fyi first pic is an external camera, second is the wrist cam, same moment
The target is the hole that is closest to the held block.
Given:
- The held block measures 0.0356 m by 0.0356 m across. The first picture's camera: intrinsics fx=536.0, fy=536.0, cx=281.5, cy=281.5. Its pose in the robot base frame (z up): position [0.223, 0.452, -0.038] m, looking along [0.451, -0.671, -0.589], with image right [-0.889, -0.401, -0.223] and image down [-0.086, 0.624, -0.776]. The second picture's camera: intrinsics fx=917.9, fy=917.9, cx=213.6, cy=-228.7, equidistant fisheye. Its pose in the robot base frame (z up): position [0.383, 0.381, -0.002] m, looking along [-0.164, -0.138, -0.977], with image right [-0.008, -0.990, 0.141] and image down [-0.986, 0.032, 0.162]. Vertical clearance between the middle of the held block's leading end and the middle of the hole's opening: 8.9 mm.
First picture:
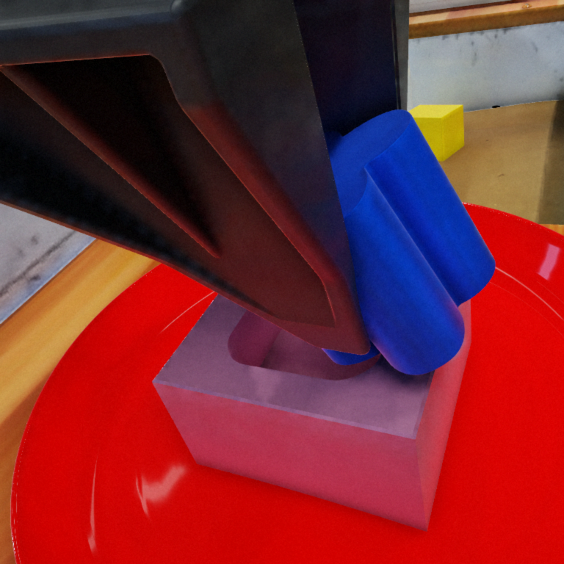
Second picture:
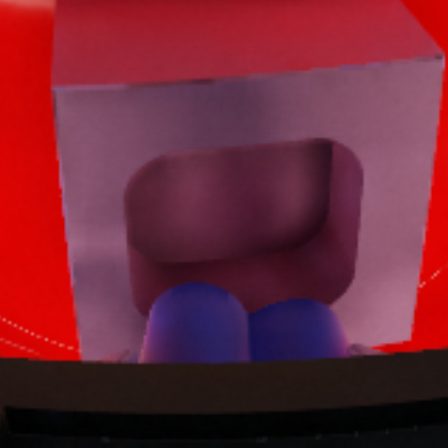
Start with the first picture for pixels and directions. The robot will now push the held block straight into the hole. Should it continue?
No. Swing the held block's rear end 23° to the right, pivoting on its leading end. Turn it 13° anticlockwise, as seen from its rear end. Move the held block 0.0223 m to the left and 0.0134 m further from the camera. Then guide it straight in.
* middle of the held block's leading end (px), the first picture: [407, 307]
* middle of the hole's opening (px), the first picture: [316, 314]
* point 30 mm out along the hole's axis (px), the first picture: [292, 219]
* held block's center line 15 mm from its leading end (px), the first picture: [375, 262]
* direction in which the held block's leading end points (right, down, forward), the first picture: [0.58, 0.66, 0.47]
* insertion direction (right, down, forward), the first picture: [0.22, 0.78, 0.59]
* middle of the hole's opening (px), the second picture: [245, 240]
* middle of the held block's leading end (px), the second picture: [237, 374]
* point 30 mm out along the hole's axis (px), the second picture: [280, 357]
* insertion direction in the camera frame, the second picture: [-0.14, -0.16, 0.98]
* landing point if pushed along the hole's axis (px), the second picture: [229, 342]
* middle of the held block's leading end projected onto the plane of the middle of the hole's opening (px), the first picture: [410, 334]
